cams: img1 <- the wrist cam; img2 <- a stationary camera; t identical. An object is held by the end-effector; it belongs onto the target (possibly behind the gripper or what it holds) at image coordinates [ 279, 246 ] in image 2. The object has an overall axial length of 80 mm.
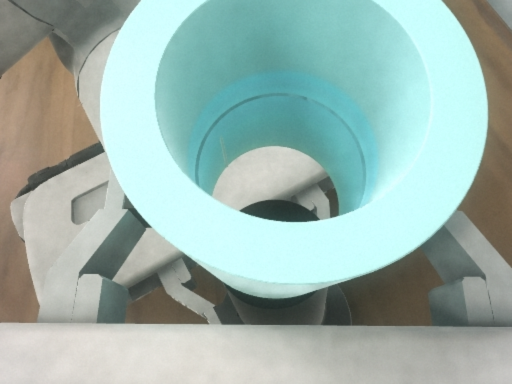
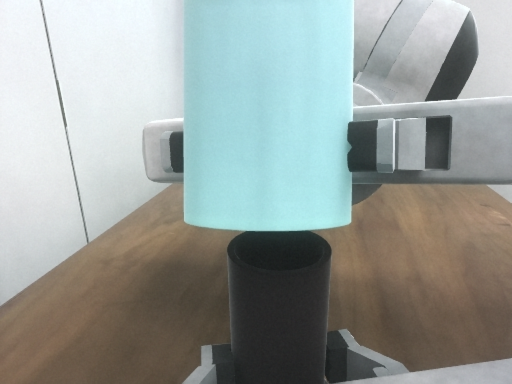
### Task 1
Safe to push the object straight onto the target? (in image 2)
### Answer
No. Tilt the object's top 16 degrees toward the camera, pivoting on its lower end. Shift the object 4.8 mm right and 8.6 mm away from the camera. Then guide it straight on.
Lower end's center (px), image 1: [274, 205]
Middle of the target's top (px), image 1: [272, 249]
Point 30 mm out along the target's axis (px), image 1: [267, 210]
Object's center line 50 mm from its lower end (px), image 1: [282, 153]
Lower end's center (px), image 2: [266, 219]
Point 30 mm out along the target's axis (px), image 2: [278, 178]
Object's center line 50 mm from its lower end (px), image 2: [267, 89]
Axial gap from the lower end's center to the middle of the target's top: 16.1 mm
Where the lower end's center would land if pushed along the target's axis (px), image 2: [267, 256]
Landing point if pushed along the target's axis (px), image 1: [276, 226]
